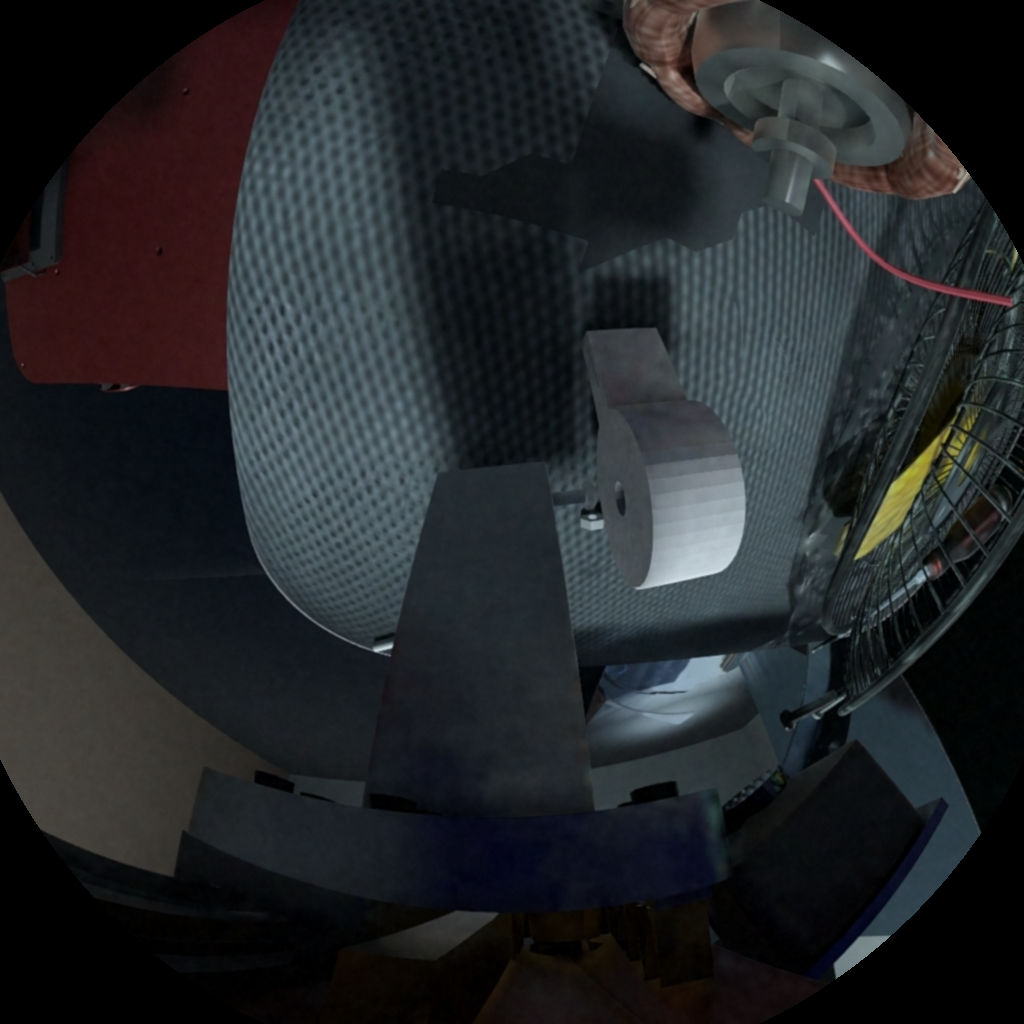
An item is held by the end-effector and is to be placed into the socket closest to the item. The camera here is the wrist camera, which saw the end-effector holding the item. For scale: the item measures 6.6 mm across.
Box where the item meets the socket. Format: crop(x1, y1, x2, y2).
crop(530, 440, 630, 540)
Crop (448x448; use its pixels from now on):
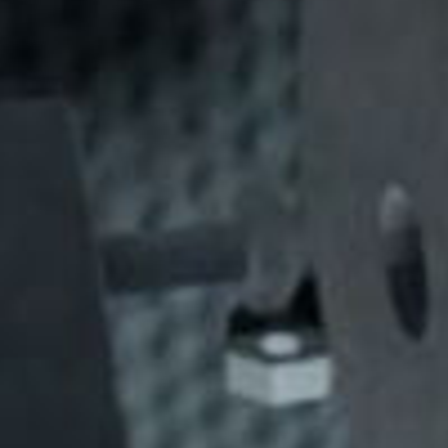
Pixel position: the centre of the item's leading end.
(296, 243)
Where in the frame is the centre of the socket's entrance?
(404, 263)
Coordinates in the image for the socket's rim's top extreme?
(392, 183)
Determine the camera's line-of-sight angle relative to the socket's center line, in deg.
74
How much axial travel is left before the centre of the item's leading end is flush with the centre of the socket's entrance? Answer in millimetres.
5 mm
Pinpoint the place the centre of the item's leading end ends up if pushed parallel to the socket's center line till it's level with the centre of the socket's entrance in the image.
(383, 230)
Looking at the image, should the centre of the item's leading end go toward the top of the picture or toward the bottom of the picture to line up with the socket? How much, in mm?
2 mm down
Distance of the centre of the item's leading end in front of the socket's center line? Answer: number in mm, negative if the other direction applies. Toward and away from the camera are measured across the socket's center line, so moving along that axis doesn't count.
-3
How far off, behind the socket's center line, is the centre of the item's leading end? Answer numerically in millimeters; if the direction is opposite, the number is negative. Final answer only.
+3
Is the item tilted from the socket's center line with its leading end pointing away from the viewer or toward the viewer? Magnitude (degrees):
0 degrees
